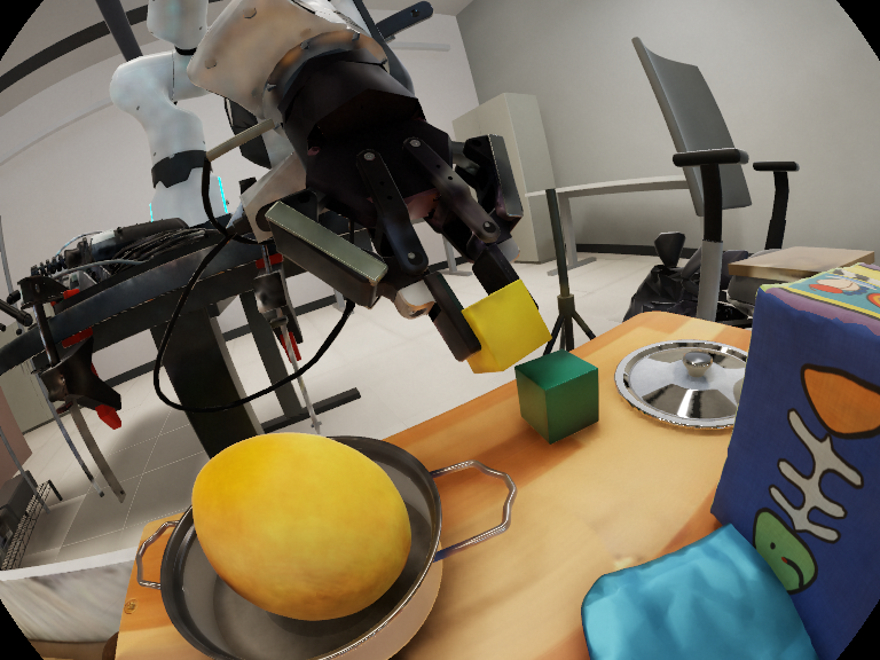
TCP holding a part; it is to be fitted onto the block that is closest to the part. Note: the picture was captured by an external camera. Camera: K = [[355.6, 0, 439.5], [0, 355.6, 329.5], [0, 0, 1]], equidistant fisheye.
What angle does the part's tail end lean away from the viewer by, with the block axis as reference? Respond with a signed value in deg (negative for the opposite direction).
13
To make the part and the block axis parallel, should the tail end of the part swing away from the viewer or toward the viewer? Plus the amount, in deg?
13° toward
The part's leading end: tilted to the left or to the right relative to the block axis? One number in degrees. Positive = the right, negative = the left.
20
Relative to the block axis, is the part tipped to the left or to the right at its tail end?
Left
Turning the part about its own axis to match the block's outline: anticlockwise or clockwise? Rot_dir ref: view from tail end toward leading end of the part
Clockwise
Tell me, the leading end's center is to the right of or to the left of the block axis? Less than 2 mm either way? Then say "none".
Left
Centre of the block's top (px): (555, 366)
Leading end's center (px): (511, 357)
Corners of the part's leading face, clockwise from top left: (473, 374), (519, 345), (553, 338), (502, 372)
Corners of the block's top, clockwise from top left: (512, 365), (562, 347), (600, 367), (545, 390)
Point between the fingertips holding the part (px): (499, 337)
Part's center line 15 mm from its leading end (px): (496, 328)
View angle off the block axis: 63°
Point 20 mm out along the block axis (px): (551, 326)
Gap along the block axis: 8.9 mm
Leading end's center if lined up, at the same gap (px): (553, 349)
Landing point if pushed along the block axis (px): (514, 375)
